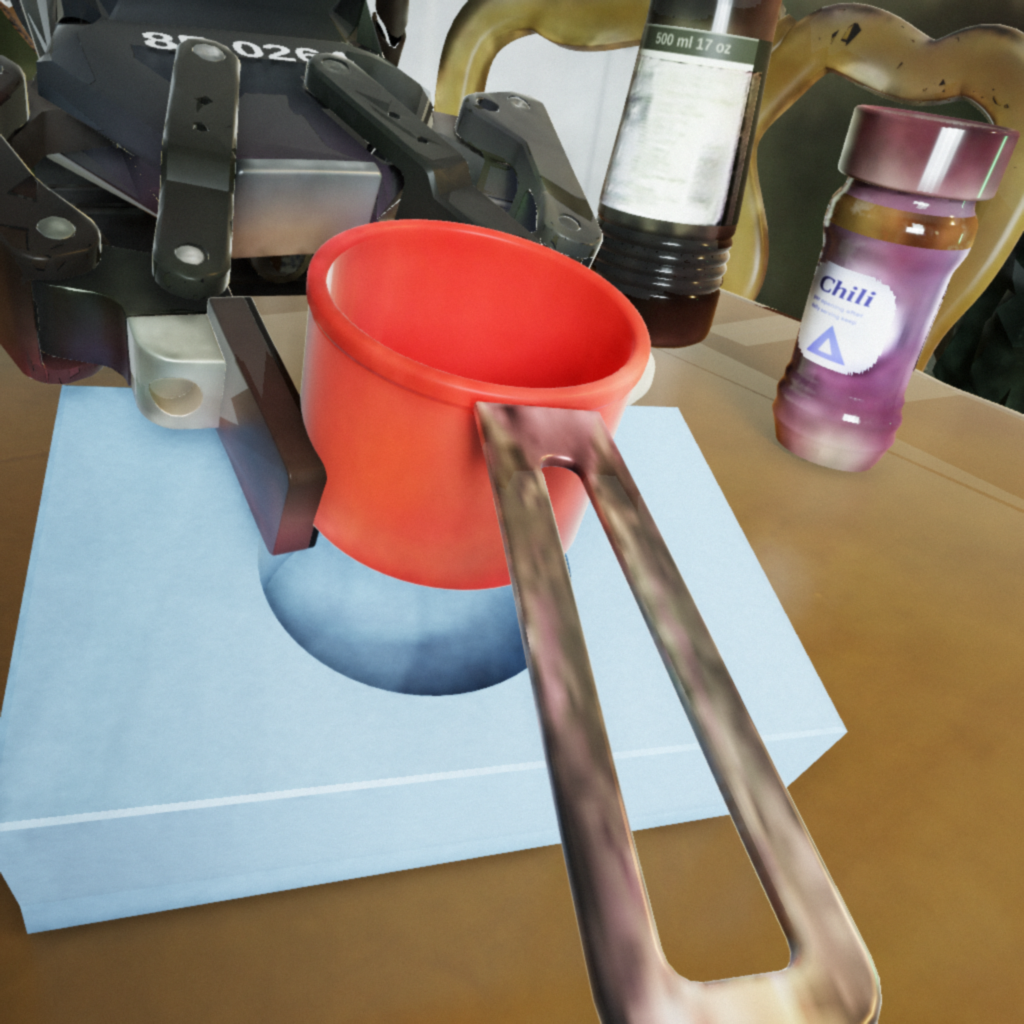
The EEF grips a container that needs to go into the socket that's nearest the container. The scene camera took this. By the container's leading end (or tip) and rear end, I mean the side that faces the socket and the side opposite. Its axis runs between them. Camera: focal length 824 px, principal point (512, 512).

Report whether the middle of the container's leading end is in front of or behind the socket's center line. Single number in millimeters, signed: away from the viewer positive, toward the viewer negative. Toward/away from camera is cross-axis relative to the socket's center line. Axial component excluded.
8.0

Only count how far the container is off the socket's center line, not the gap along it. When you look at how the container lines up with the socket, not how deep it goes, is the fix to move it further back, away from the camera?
No

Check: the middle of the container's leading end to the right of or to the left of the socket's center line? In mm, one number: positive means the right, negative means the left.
0.3

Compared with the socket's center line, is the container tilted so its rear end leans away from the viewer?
Yes

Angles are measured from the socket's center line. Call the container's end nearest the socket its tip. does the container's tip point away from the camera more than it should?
no

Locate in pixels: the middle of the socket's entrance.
(421, 556)

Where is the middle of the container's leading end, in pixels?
(441, 486)

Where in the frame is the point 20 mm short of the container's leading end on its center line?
(463, 389)

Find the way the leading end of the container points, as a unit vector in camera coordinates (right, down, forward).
[-0.23, 0.74, 0.64]

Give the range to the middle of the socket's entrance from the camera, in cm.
14.4 cm

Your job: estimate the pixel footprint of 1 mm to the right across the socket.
5.8

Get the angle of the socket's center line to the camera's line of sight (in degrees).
40

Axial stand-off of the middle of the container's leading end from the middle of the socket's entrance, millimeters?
9.9 mm

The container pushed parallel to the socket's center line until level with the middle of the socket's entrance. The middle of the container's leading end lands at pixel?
(431, 524)

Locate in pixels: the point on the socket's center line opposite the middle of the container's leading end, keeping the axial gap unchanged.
(430, 518)
